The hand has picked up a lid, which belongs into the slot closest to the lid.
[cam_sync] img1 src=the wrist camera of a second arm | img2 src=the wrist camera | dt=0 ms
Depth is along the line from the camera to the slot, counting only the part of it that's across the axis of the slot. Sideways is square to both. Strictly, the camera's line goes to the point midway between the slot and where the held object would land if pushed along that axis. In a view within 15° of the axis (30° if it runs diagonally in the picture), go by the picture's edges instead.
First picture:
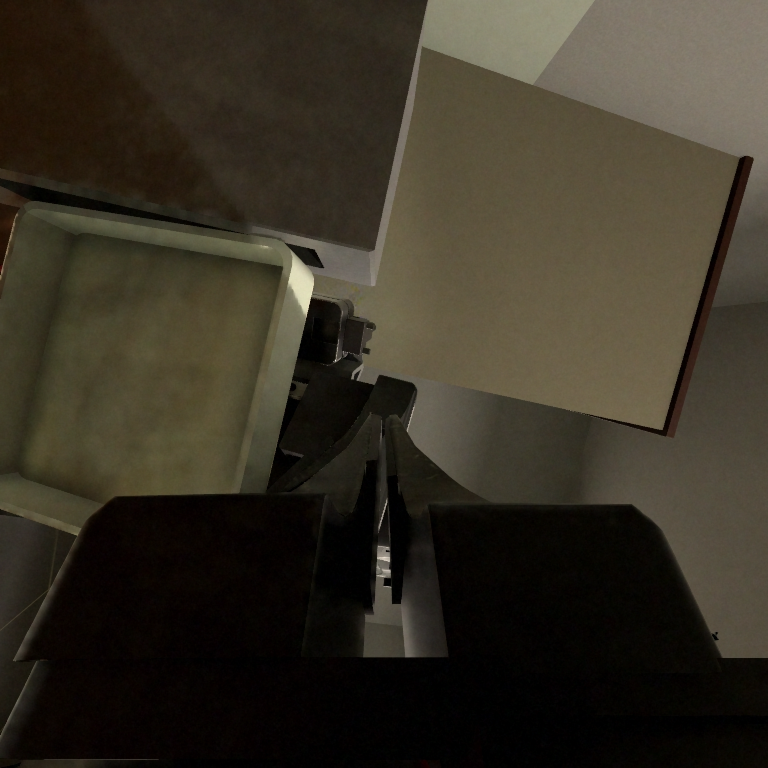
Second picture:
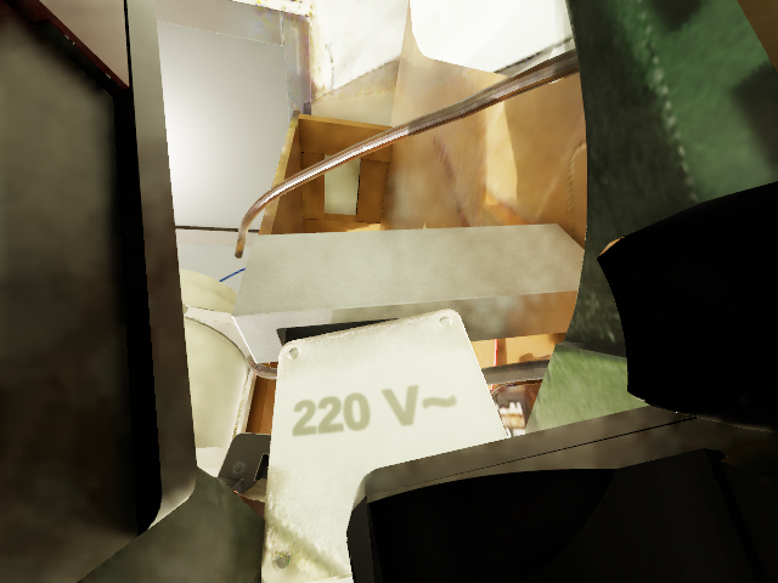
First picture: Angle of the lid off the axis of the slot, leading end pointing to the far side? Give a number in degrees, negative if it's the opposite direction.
+3.1
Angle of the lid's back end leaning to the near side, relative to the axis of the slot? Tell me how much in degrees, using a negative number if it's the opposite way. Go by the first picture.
+3.1
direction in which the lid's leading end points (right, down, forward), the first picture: [0.22, -0.98, 0.02]
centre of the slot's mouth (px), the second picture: x=371, y=332
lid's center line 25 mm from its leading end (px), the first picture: x=149, y=323
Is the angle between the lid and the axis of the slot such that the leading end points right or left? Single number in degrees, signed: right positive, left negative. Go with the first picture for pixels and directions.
+2.5
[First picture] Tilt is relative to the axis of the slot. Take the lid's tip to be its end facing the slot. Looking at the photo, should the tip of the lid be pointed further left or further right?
It should be pointed further left.
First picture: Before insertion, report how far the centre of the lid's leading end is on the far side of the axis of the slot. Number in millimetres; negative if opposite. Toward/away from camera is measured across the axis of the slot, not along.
+1.1
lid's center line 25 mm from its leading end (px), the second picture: x=378, y=384
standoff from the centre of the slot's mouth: 1.4 mm
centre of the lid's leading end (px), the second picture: x=370, y=332
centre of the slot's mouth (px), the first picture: x=166, y=225
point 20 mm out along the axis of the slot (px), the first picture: x=152, y=300
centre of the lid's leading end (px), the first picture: x=171, y=233
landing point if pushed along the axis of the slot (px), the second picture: x=370, y=330
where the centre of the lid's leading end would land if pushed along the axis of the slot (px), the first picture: x=171, y=228
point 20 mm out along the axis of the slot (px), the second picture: x=377, y=370
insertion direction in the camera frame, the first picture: [0.21, -0.98, -0.05]
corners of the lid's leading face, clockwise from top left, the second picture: x=283, y=341, x=452, y=306, x=451, y=324, x=295, y=357
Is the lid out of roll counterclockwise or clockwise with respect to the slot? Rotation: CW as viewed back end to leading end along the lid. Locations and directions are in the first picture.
counterclockwise
